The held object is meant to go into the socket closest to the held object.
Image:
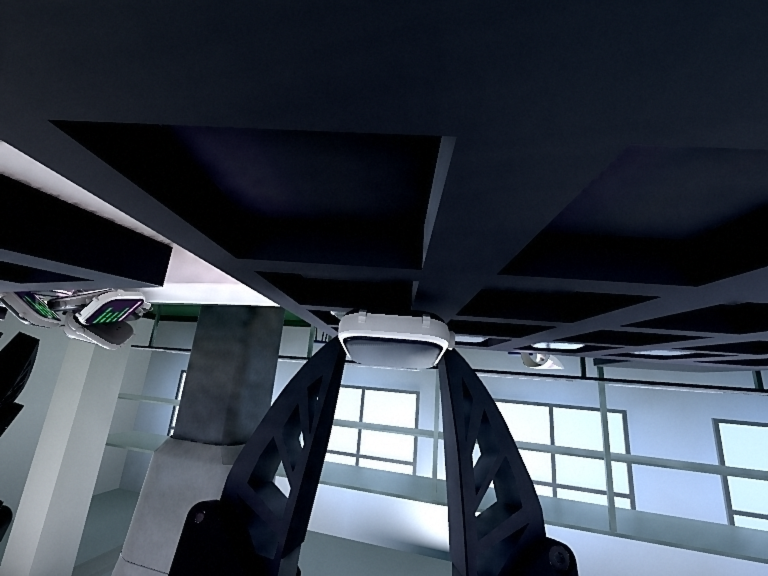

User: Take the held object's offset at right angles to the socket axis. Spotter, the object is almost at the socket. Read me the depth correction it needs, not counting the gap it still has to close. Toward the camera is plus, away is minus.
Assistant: -3.8 mm
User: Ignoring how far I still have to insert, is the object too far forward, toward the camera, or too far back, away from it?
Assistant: It's too far forward.
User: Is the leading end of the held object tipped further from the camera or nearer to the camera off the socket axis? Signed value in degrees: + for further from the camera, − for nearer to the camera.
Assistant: 10
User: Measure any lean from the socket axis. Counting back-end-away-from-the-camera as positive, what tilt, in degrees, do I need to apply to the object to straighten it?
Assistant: 10 degrees
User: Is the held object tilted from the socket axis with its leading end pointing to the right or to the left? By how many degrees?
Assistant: right, 1°
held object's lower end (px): [394, 325]
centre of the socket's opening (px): [347, 295]
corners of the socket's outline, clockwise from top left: [252, 270], [419, 281], [411, 312], [299, 304]
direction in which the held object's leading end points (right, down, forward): [0.08, -0.91, 0.40]
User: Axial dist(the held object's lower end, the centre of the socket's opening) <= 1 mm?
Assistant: no
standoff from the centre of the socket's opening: 10.8 mm
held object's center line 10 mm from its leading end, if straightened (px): [392, 351]
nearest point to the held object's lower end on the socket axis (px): [344, 322]
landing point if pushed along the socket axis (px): [396, 297]
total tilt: 10°
